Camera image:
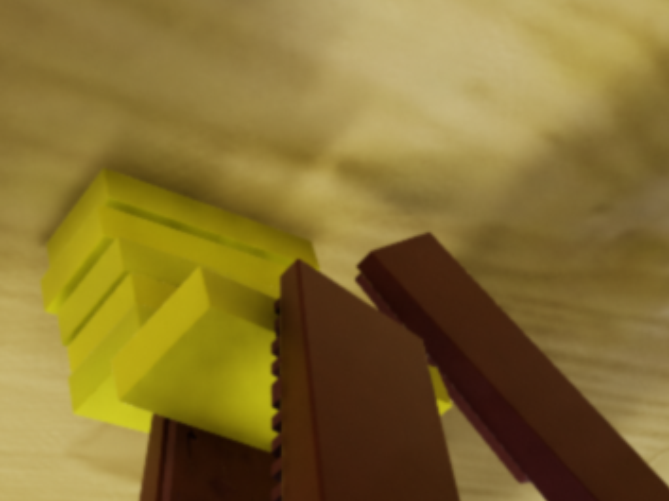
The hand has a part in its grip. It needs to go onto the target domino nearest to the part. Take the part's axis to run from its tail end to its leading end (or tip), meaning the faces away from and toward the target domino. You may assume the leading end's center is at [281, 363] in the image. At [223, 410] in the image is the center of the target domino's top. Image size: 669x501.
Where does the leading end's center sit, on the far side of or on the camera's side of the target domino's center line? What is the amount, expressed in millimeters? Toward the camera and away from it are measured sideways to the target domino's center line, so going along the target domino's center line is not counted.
25 mm to the camera's side
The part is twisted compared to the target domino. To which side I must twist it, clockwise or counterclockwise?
Counterclockwise
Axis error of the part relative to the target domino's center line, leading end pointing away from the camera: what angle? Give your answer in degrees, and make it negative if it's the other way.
3.3
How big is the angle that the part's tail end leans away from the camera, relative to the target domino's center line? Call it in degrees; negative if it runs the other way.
-3.3
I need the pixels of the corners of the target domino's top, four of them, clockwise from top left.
[143, 337], [366, 405], [290, 471], [70, 415]
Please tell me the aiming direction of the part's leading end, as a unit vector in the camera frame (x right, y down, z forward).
[-0.20, -0.72, 0.67]
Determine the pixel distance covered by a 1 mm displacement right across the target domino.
6.2
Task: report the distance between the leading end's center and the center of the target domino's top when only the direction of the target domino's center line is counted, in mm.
12
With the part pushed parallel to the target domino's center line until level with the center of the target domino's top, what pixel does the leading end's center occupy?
[263, 301]
